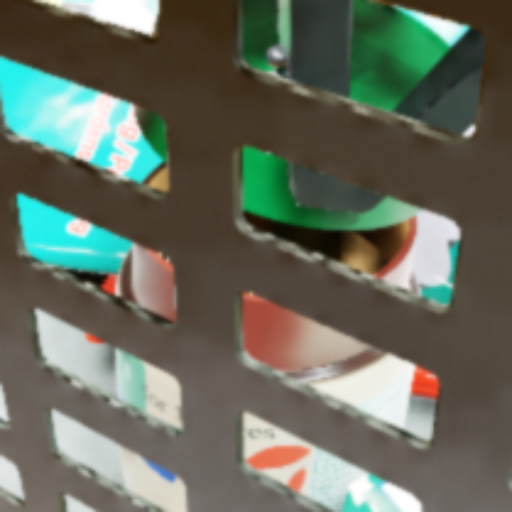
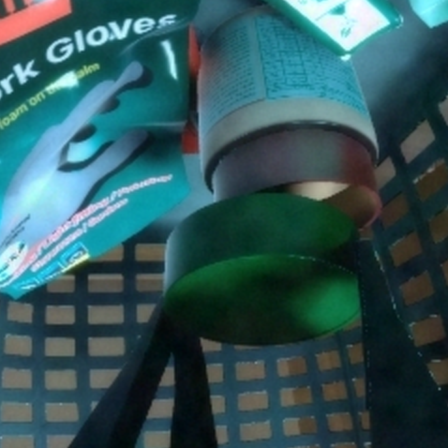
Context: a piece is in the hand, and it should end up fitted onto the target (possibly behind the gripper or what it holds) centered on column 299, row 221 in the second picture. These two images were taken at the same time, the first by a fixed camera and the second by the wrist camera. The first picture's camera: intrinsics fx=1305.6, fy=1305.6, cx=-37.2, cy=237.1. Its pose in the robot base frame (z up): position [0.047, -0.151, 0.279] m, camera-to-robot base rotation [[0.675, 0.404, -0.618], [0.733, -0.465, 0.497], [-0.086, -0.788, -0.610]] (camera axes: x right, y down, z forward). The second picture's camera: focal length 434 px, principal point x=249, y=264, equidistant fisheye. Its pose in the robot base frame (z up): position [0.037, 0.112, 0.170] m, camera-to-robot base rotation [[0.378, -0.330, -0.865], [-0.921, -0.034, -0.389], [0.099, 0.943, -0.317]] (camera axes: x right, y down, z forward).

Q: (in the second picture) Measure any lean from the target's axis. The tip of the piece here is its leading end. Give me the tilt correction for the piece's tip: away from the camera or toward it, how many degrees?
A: Toward the camera, 13°
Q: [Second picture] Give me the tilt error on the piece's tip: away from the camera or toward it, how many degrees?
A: Away from the camera, 13°
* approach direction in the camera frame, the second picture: [-0.10, -0.94, 0.32]
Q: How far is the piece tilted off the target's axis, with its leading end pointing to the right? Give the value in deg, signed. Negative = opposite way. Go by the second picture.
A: 2
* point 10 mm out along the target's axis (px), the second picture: x=303, y=247
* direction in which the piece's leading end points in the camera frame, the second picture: [-0.03, -0.86, 0.52]
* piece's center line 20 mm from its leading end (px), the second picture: x=267, y=309
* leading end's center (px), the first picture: x=286, y=130
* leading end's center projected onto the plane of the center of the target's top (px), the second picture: x=260, y=225
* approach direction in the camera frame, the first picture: [0.09, 0.79, 0.61]
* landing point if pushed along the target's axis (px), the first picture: x=282, y=174
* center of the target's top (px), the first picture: x=271, y=211
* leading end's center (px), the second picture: x=264, y=256
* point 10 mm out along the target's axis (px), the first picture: x=274, y=173
